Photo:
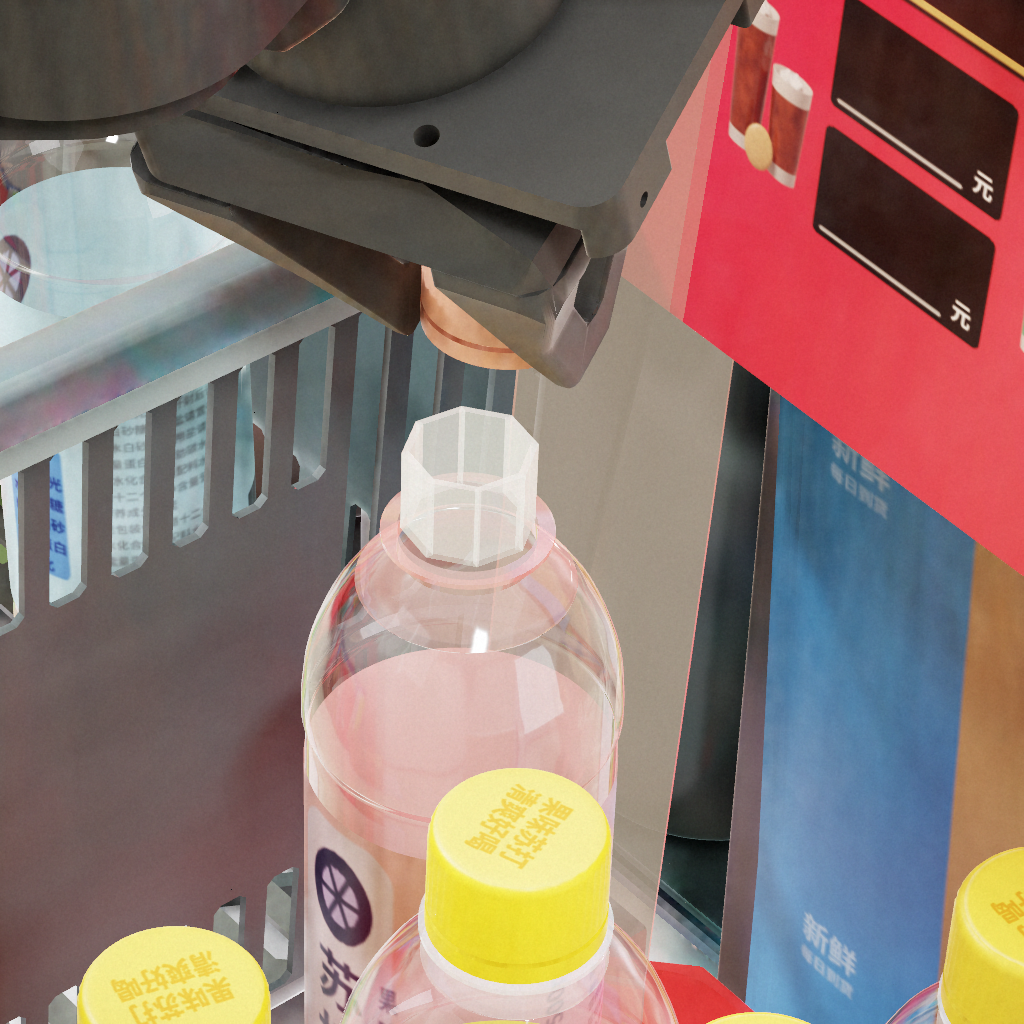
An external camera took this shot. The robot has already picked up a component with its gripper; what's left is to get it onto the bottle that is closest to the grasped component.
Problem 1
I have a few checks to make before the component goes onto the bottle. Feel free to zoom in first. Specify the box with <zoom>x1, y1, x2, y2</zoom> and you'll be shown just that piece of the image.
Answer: <zoom>240, 160, 700, 620</zoom>
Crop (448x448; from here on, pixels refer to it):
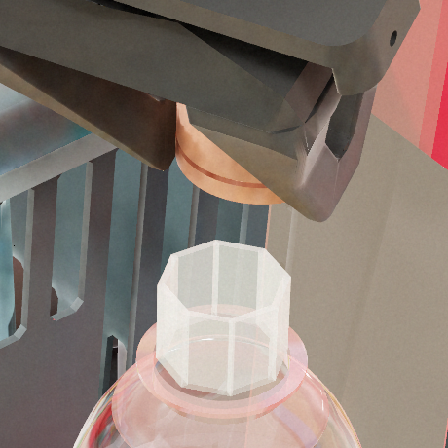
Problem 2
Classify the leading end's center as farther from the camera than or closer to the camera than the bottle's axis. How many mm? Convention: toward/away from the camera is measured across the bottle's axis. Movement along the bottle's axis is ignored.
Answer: 5 mm closer
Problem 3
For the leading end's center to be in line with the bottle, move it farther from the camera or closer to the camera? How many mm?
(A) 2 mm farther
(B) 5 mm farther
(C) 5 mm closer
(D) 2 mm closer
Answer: B
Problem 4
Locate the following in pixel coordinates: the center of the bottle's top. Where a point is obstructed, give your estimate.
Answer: x=224, y=281
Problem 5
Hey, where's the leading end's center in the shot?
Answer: x=260, y=152
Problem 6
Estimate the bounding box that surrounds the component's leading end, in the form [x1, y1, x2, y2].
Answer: [175, 102, 344, 204]
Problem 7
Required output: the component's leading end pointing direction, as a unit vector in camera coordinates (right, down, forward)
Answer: [-0.02, 0.77, 0.64]
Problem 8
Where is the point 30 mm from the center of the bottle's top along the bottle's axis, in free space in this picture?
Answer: x=228, y=148
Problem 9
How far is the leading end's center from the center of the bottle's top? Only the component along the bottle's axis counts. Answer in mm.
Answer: 33 mm
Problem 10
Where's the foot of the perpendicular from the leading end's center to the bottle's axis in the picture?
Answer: x=228, y=133
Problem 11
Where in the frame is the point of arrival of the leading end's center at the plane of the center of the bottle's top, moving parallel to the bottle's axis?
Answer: x=254, y=300
